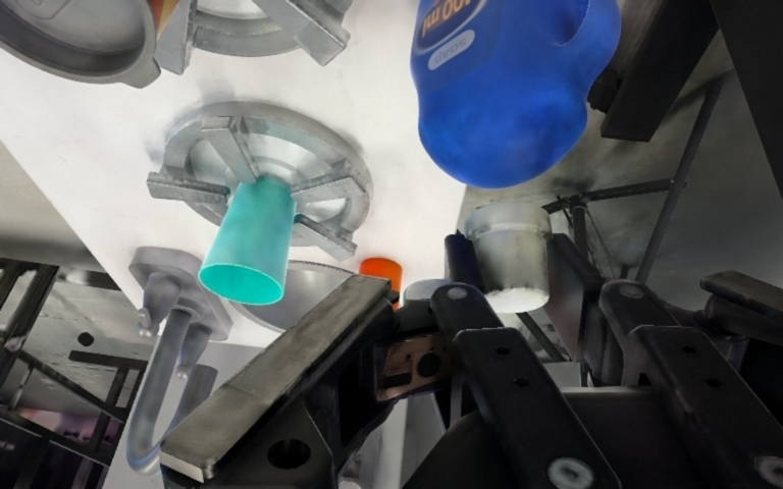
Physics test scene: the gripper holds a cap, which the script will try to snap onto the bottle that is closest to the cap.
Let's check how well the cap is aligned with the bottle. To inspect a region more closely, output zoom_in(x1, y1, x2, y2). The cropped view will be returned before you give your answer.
zoom_in(390, 100, 650, 360)
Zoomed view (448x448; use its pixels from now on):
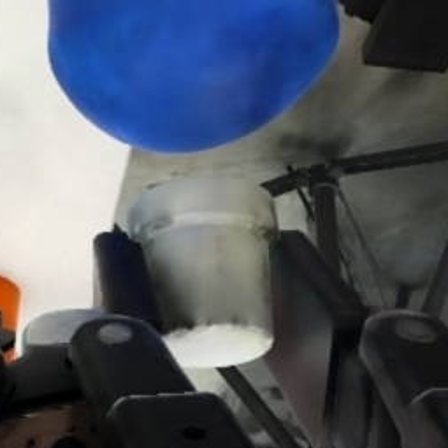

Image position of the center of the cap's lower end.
(198, 212)

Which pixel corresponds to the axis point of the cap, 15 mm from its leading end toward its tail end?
(206, 292)

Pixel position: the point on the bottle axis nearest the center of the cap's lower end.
(198, 195)

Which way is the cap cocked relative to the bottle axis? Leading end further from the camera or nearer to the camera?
nearer

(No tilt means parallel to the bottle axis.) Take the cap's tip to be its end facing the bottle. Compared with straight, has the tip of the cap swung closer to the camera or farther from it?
closer

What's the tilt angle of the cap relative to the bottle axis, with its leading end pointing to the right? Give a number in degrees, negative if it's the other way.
-4.8

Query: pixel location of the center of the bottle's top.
(198, 123)

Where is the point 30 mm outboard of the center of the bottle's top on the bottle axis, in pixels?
(198, 267)

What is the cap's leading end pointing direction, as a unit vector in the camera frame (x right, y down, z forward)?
[0.01, -0.89, 0.45]

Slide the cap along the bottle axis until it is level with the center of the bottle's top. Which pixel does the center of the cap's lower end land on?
(198, 141)

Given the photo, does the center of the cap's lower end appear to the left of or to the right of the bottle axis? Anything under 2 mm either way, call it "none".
none

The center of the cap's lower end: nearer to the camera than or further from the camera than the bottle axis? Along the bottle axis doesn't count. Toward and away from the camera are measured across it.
further
